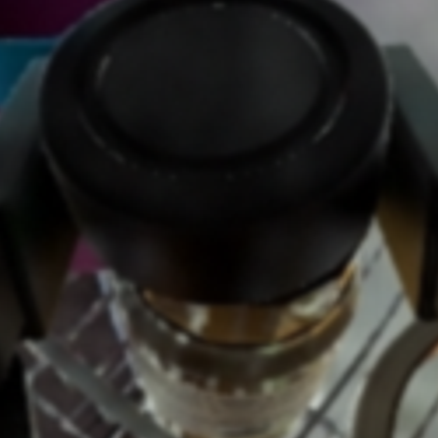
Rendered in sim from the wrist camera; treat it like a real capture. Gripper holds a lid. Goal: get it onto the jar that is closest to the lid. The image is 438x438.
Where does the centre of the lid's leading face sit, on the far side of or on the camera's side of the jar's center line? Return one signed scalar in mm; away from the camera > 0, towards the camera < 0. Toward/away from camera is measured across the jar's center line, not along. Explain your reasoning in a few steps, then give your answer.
Bottom at (223, 169), jar at (244, 194)
Gap along the axis ≈ 7.0 mm
Pushed straight on, it lands at (222, 195)
Its miss has a component of 3.6 px towards the camera
Scale that way ≈ 5.51 px/mm
Offset = 3.6 / 5.51 = 0.7 mm
So: -0.7
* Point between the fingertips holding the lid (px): (221, 109)
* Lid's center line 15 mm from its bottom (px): (214, 97)
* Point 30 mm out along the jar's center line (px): (258, 55)
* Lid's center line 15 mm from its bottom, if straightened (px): (227, 101)
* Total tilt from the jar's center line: 7 degrees
